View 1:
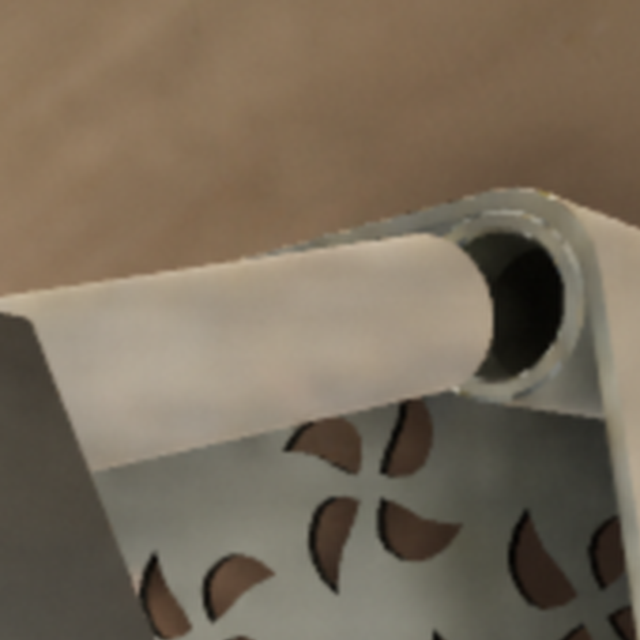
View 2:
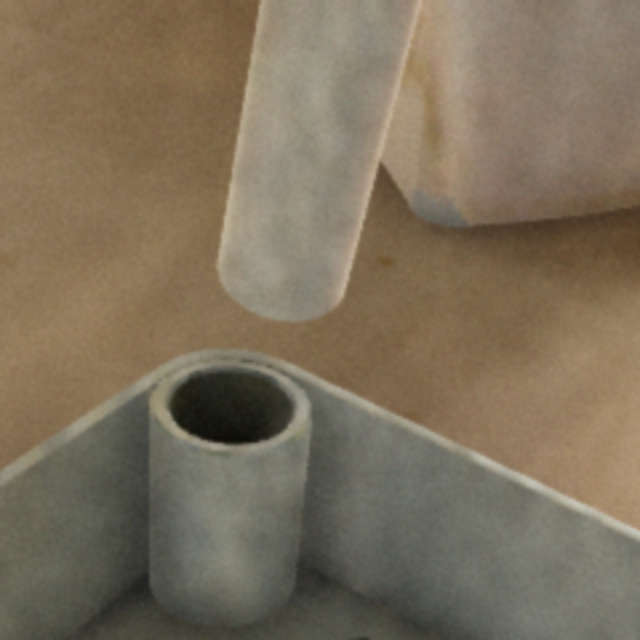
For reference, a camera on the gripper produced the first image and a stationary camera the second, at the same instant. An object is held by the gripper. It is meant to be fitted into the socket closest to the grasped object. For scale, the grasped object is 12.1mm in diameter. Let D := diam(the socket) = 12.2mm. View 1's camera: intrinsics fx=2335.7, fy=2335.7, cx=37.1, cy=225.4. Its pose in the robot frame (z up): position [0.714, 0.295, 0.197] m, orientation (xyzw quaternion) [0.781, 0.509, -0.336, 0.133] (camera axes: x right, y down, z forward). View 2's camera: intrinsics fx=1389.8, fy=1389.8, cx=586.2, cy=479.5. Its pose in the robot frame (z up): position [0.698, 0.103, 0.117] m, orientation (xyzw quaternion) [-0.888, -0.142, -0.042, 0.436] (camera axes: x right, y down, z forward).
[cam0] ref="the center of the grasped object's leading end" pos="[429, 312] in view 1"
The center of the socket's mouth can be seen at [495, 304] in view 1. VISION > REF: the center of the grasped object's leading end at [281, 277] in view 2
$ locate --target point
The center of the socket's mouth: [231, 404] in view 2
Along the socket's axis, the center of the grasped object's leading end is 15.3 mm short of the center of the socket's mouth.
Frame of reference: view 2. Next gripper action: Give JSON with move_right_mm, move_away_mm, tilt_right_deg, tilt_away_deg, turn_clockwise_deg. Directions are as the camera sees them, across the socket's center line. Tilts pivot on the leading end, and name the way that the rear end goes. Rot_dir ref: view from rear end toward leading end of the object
{"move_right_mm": -4.1, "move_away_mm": -0.7, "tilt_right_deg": -5, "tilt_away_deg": 12, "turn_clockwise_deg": 0}
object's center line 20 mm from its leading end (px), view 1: [260, 344]
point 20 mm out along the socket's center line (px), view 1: [360, 276]
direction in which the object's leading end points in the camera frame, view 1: [0.72, -0.09, 0.69]
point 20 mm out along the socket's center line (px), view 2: [240, 234]
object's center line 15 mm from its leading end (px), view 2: [307, 157]
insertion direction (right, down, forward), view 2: [-0.20, 0.76, 0.62]
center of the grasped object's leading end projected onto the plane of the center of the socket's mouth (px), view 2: [272, 403]
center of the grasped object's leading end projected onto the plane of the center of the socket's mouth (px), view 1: [530, 332]
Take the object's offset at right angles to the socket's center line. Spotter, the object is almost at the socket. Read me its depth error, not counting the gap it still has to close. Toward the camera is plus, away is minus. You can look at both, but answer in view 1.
+3.8 mm
